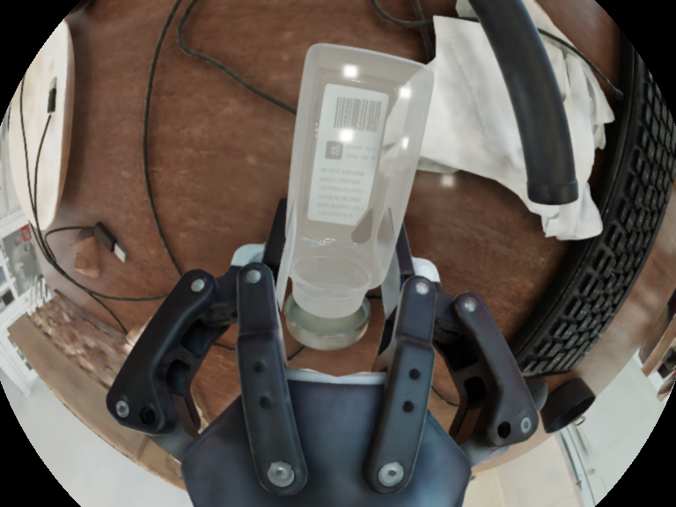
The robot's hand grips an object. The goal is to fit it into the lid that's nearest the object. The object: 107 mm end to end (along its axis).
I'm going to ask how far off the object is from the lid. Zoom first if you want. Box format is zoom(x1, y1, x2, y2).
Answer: zoom(50, 0, 450, 400)
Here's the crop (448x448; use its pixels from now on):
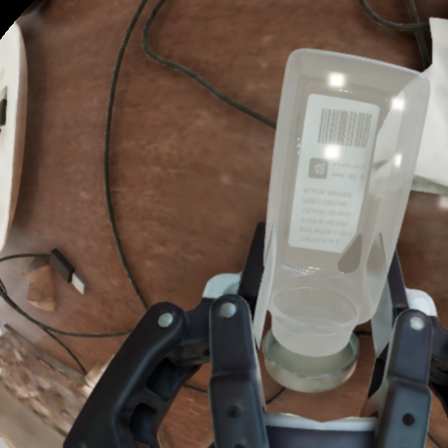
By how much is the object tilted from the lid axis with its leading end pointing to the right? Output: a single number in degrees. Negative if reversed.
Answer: -5.5
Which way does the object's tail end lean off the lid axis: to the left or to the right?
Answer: Right
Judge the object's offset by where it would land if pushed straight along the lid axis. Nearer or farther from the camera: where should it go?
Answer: nearer
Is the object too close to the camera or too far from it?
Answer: Too far
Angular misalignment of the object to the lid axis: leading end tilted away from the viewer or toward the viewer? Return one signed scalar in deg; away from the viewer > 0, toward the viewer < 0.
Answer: 3.3
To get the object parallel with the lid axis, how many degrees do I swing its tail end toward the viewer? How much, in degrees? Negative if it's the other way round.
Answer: -3.3
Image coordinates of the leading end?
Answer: (311, 329)
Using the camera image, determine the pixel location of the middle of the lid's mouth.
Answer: (311, 342)
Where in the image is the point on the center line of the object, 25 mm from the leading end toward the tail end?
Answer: (319, 281)
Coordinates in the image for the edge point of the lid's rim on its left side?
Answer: (265, 340)
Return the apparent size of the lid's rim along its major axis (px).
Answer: 91 px
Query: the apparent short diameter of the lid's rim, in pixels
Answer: 56 px
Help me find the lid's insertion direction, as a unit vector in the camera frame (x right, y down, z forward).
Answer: [-0.06, 0.90, 0.44]
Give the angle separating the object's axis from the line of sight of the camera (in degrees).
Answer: 51.5°
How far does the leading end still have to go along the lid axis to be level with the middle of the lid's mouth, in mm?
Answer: 6.0 mm
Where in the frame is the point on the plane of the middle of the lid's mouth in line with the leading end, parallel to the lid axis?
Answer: (311, 339)
